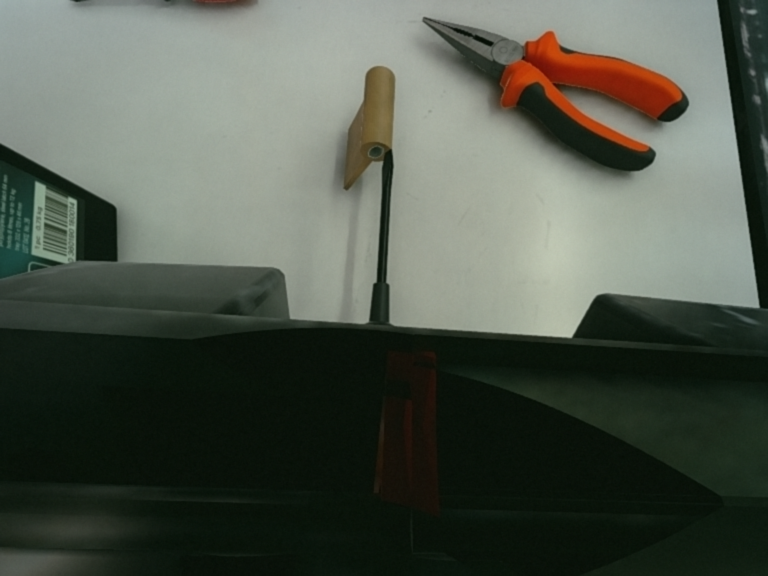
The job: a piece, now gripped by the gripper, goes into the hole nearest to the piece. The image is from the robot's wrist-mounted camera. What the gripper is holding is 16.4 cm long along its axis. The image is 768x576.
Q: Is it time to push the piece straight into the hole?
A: Not yet. Shift the piece 6 mm left and 4 mm to the far side. Then push it straight in.
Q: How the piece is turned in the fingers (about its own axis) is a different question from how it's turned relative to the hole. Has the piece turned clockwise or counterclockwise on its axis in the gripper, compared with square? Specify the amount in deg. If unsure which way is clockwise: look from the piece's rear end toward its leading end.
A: Can't tell exactly from this view: somewhere between 45° clockwise and 17° clockwise. I'd look again from closer, or from another side.
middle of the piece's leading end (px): x=388, y=151
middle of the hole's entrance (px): x=375, y=152
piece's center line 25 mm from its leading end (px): x=385, y=198
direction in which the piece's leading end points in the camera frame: [0.05, -0.98, 0.20]
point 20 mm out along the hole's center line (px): x=373, y=188
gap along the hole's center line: 2 mm
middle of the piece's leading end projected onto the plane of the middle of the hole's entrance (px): x=388, y=148
